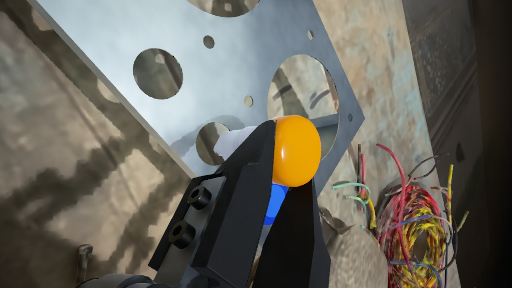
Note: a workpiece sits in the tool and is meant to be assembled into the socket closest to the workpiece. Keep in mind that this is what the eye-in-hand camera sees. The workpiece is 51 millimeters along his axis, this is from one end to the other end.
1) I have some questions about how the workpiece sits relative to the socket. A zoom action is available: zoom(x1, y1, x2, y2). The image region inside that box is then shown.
zoom(160, 60, 310, 210)
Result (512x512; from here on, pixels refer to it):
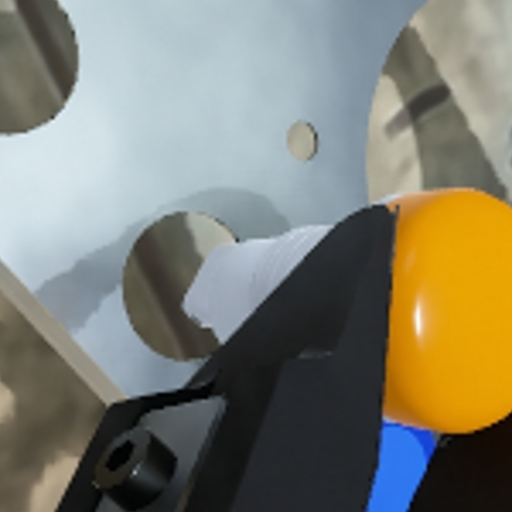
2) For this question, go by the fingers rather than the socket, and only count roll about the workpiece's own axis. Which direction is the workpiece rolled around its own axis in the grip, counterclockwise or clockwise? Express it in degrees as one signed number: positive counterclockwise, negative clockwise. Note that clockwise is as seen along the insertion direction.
10
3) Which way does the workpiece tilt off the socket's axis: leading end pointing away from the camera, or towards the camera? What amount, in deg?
Towards, 1°
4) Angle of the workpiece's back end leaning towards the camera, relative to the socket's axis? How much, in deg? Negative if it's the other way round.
-1
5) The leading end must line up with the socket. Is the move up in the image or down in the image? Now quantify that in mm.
Up, 1.8 mm
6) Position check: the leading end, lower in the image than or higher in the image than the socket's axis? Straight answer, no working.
Lower
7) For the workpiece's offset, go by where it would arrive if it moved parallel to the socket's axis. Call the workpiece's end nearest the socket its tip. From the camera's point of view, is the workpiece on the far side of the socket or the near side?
The far side
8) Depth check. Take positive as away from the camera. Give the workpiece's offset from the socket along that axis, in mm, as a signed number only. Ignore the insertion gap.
+5.8
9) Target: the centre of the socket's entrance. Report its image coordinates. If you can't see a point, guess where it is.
[190, 286]
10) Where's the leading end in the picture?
[225, 300]
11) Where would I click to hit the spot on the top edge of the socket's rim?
[193, 211]
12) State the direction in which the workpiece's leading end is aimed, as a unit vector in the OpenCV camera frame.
[-0.66, -0.01, 0.75]
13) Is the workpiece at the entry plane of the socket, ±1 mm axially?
Yes
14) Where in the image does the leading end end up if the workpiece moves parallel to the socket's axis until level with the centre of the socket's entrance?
[223, 300]
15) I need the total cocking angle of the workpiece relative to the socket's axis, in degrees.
1°
